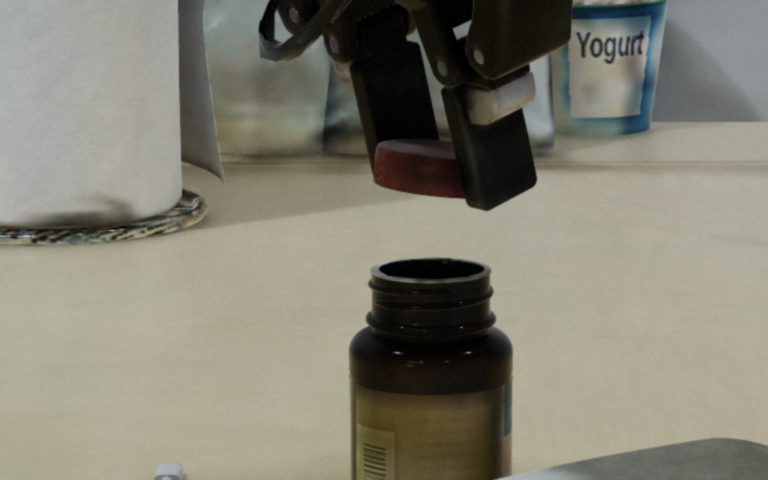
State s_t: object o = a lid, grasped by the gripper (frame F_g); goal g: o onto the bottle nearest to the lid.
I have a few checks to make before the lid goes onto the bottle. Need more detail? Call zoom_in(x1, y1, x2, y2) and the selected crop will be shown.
zoom_in(320, 60, 580, 320)
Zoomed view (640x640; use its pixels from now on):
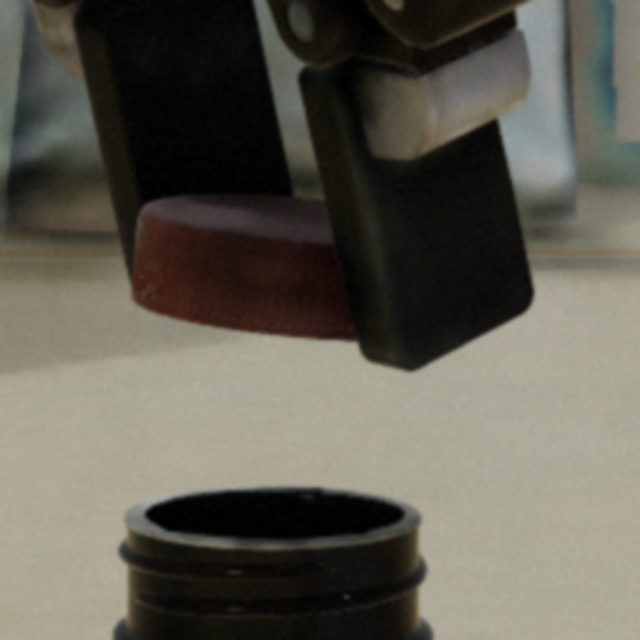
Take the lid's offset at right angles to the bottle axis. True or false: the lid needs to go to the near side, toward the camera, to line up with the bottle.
True
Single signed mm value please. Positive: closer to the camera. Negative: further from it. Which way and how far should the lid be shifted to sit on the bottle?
5.6
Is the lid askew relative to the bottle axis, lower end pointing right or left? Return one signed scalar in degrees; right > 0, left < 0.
-5
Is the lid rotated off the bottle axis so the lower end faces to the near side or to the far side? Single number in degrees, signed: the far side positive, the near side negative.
-1
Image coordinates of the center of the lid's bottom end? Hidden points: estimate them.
(304, 312)
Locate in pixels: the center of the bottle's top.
(272, 513)
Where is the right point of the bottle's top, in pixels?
(423, 513)
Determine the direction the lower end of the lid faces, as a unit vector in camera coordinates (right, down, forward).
[-0.08, 0.98, 0.16]
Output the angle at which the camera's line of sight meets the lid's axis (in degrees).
82 degrees
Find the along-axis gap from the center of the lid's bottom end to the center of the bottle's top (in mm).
23.0 mm
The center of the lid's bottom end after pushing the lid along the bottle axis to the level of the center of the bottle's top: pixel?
(304, 504)
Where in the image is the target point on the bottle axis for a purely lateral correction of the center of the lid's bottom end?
(272, 320)
